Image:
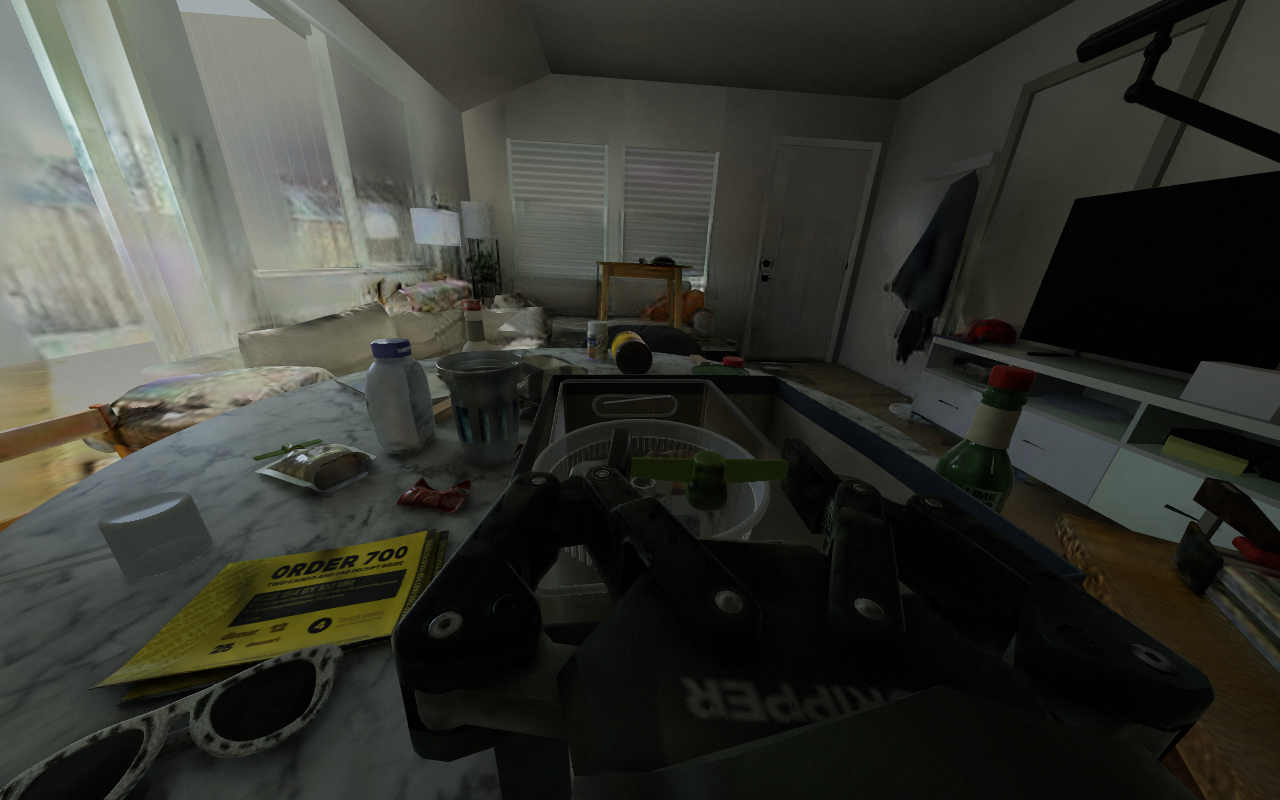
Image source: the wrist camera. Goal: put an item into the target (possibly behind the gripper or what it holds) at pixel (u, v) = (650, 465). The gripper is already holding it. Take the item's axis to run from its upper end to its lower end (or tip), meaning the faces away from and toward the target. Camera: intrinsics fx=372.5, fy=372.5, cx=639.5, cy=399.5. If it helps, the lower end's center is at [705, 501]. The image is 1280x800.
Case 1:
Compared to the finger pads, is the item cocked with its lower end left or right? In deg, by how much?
right, 3 deg
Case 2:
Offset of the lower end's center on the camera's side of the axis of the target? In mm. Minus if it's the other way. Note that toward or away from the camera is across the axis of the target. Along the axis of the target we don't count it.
25.5
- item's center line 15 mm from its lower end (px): [708, 471]
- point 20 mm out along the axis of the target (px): [653, 428]
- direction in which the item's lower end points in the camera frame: [-0.02, 0.93, 0.37]
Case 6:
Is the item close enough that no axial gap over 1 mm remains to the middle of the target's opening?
yes
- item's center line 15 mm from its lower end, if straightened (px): [709, 471]
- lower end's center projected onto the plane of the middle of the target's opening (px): [705, 501]
